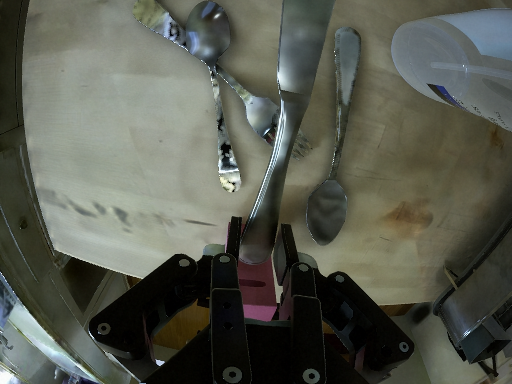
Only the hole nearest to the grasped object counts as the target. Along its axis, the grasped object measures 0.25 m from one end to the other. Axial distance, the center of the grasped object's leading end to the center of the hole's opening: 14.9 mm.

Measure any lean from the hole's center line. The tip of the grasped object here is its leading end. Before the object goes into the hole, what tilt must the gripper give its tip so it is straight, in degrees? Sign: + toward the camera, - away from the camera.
+11°
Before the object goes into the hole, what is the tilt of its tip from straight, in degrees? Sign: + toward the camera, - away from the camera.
-11°
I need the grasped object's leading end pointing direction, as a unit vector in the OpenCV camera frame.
[-0.16, 0.76, 0.63]
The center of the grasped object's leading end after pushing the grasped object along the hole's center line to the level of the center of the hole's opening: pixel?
(248, 275)
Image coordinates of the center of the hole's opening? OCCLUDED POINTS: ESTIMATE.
(249, 283)
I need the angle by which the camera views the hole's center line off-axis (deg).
40 deg
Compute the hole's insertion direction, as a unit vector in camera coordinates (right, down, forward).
[-0.19, 0.86, 0.48]
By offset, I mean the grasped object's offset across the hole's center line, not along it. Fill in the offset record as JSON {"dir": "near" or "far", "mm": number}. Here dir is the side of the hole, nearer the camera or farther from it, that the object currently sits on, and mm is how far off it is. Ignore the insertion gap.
{"dir": "far", "mm": 7}
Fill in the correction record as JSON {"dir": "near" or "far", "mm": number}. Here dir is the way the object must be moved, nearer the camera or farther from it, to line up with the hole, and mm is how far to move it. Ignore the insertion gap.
{"dir": "near", "mm": 7}
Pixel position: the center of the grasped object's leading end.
(251, 263)
